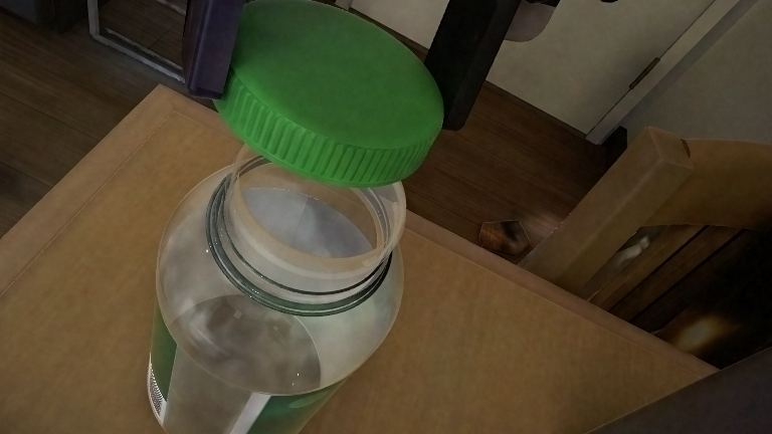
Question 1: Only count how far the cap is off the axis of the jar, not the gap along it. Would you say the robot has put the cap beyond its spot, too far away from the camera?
Yes
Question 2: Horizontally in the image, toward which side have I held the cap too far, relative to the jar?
The left.
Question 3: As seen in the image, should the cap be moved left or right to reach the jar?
Right
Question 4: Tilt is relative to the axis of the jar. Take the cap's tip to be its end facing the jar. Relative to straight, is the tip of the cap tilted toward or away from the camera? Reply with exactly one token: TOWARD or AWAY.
TOWARD
